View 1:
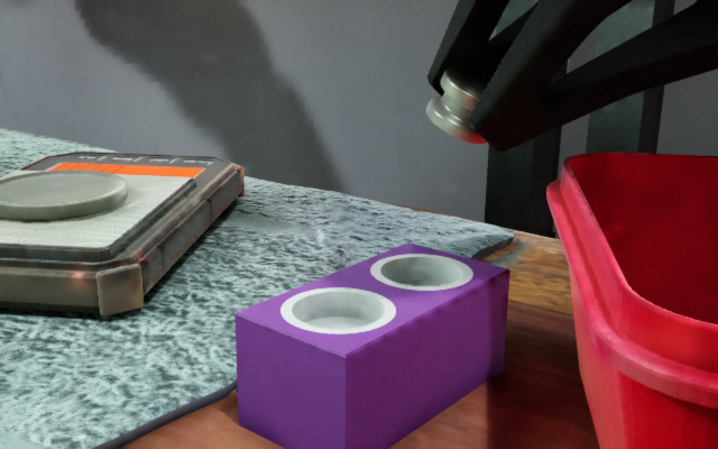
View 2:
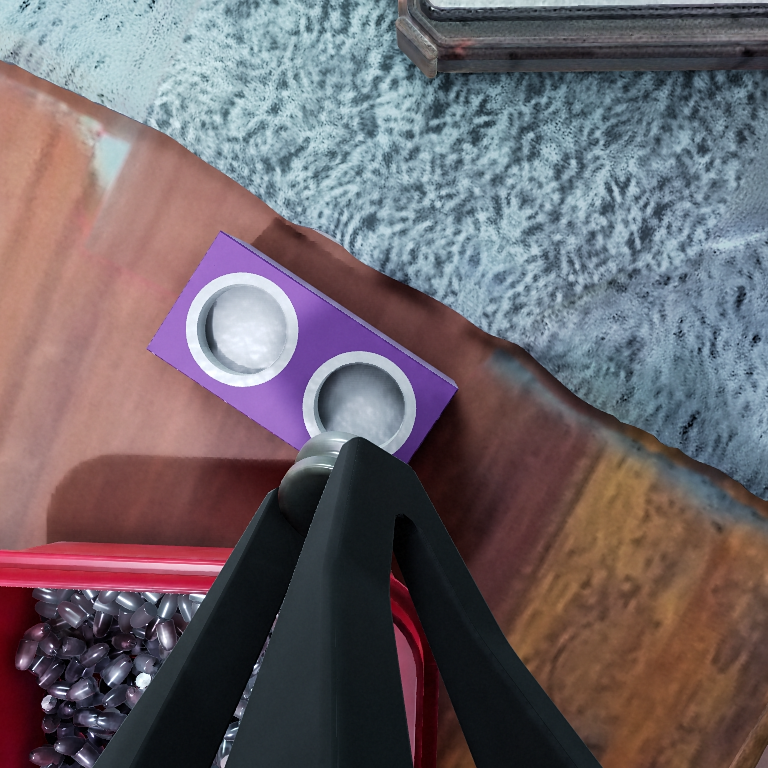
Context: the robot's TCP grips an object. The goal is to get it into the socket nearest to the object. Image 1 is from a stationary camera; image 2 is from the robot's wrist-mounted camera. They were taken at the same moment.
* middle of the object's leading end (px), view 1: (457, 125)
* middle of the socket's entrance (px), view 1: (421, 271)
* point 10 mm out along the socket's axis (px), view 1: (423, 233)
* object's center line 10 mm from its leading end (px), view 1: (476, 89)
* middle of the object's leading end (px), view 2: (343, 470)
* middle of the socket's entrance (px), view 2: (359, 408)
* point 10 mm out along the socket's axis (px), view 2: (354, 413)
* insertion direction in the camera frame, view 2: [0.06, -0.07, 1.00]
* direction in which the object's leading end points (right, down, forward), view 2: [0.23, -0.46, 0.86]
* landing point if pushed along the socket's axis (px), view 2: (362, 439)
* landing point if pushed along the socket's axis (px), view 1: (450, 271)

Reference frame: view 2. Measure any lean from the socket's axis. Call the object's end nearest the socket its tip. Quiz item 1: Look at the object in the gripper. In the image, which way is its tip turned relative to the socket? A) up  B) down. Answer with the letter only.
A

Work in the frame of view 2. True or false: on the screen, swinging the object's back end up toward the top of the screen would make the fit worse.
False

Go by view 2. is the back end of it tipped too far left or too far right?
left

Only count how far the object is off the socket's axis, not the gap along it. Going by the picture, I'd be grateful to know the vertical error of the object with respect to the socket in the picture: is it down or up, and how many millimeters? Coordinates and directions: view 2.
Down, 7.2 mm

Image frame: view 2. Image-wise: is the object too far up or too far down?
Too far down

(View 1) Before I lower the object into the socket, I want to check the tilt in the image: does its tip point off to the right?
No
